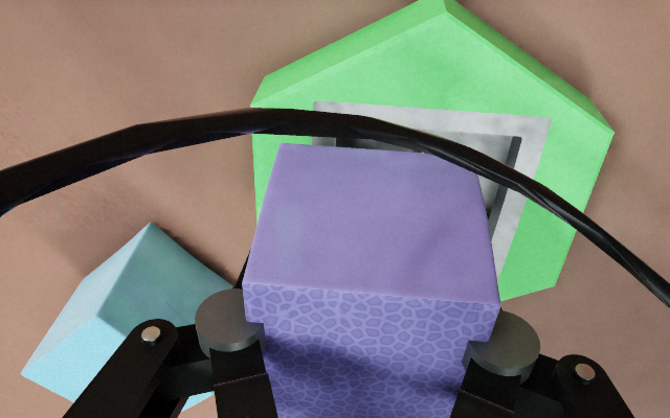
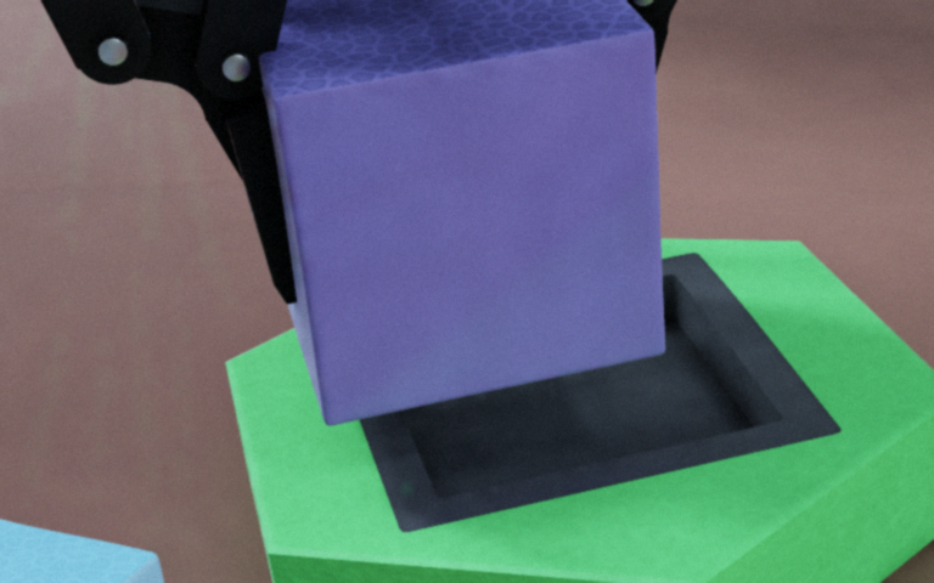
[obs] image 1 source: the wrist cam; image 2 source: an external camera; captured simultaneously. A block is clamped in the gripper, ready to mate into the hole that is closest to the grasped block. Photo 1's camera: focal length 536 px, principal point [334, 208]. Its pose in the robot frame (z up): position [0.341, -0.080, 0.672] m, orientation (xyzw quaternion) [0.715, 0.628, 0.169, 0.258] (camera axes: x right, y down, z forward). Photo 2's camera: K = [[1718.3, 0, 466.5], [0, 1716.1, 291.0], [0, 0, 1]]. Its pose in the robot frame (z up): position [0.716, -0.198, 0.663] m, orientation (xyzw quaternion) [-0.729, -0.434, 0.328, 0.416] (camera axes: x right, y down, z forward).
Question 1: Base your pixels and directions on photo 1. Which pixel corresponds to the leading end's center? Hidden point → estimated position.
[368, 220]
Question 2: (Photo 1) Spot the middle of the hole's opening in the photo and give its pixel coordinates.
[416, 204]
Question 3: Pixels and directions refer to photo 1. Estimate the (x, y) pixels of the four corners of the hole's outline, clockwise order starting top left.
[334, 122], [522, 136], [484, 274], [328, 260]
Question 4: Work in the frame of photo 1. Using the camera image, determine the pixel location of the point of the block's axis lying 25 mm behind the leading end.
[366, 272]
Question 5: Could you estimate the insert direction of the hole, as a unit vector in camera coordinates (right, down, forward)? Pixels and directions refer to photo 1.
[0.08, -0.58, 0.81]
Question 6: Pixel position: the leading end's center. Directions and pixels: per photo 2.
[461, 307]
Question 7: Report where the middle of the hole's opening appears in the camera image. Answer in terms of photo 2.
[567, 374]
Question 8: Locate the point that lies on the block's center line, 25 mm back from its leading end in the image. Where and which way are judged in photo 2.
[447, 185]
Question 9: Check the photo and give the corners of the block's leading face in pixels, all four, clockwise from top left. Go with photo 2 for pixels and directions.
[275, 265], [574, 206], [674, 355], [324, 429]
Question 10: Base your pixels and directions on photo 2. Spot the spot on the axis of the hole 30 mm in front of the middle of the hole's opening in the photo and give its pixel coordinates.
[551, 230]
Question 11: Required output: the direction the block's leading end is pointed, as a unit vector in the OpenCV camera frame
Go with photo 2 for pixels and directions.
[0.10, 0.86, 0.50]
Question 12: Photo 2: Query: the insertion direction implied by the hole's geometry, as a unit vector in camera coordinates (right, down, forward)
[0.12, 0.89, 0.44]
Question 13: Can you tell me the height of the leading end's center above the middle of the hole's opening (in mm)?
17
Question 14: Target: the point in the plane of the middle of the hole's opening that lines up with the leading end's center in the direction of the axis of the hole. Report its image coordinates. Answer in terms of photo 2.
[472, 387]
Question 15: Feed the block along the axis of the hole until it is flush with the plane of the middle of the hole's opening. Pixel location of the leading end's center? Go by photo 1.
[370, 193]
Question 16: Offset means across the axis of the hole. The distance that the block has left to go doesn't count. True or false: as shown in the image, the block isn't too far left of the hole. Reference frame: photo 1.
False
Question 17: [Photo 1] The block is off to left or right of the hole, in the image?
Left
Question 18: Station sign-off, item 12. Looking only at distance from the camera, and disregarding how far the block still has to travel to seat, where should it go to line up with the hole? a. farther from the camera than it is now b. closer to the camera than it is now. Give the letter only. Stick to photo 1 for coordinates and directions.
a
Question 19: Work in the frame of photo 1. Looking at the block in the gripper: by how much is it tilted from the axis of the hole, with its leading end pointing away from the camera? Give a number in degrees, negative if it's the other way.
-4
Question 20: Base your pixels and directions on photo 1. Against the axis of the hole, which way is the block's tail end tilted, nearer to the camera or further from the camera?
further
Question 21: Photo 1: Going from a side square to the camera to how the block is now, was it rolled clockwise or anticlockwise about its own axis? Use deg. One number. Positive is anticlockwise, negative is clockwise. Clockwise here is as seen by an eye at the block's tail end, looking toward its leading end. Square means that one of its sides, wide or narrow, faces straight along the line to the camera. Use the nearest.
-2
